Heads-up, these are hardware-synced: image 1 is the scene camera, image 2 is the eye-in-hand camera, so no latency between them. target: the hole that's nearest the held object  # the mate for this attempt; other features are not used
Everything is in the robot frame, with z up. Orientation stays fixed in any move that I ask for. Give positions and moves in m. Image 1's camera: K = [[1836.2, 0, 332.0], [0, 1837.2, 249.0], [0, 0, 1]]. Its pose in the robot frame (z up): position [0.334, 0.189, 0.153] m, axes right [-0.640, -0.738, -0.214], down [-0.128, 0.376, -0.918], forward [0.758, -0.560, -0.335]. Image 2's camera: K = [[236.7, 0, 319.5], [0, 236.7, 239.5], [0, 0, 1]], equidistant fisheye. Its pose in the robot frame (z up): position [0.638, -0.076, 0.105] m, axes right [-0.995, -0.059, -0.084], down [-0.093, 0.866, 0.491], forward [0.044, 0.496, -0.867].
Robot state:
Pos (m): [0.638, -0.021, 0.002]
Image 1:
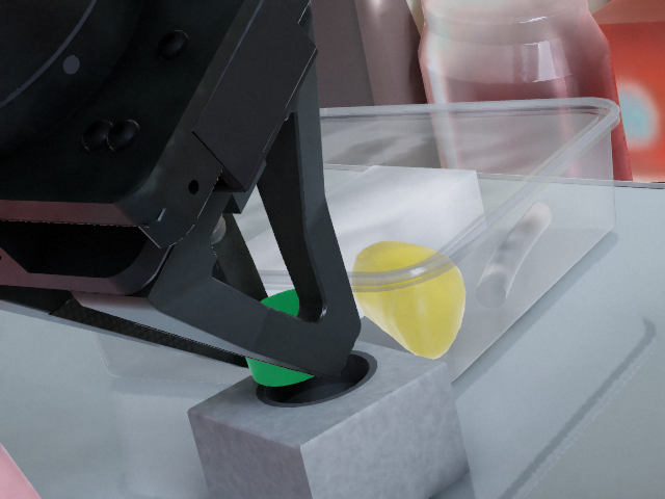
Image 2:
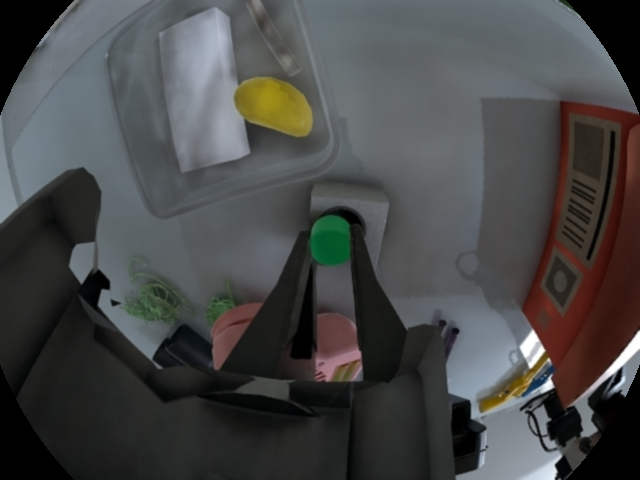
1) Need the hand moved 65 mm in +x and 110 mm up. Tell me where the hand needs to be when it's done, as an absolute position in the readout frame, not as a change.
[0.703, -0.021, 0.112]

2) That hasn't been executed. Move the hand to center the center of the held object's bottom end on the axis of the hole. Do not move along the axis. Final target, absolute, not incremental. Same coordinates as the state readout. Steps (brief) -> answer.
Now at [0.638, -0.021, 0.002]
Move by [-0.005, 0.000, 0.000]
x: 0.638 - 0.005 = 0.633
y: -0.021 + 0.000 = -0.021
z: 0.002 + 0.000 = 0.002
So: [0.633, -0.021, 0.002]
